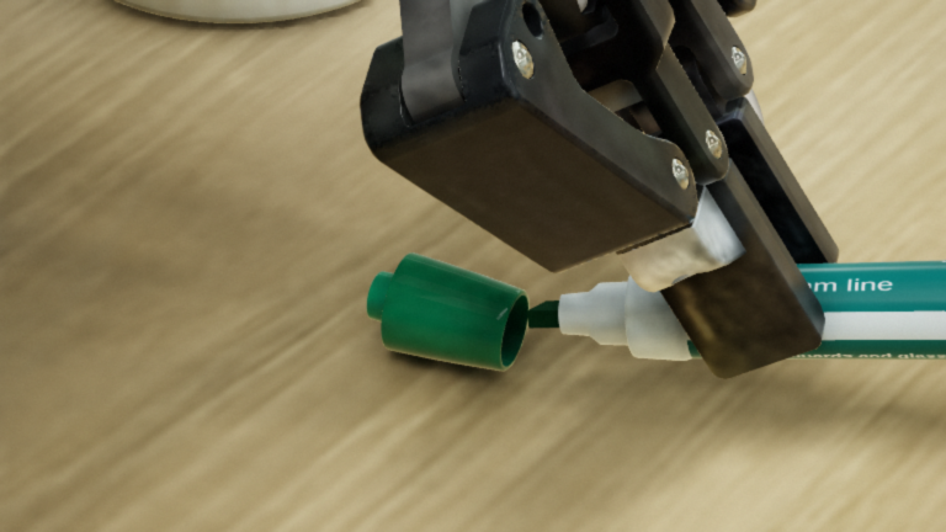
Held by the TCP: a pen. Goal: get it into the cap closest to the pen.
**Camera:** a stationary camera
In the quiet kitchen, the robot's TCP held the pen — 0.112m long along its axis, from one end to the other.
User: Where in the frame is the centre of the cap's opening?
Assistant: x=514, y=330

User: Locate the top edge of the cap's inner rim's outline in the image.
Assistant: x=524, y=295

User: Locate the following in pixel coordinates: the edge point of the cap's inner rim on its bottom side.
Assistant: x=505, y=366

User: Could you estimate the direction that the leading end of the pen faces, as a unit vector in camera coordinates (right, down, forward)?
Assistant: [-0.97, 0.01, 0.25]

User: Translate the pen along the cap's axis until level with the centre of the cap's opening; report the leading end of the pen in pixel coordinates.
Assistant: x=507, y=310

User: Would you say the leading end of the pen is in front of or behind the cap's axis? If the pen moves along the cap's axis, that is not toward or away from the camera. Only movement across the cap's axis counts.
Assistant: In front

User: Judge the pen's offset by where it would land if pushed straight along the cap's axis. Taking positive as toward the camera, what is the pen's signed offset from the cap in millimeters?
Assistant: +8 mm

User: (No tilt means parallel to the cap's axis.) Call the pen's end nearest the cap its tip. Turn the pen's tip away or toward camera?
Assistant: away

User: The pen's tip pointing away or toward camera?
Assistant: toward

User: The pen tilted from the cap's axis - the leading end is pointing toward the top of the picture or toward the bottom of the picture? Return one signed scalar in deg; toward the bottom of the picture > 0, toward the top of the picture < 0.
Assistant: 14.7

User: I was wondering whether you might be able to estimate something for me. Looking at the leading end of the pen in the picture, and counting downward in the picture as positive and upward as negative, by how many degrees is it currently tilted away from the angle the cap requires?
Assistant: +14.7°

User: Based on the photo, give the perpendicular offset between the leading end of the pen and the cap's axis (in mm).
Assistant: 9 mm
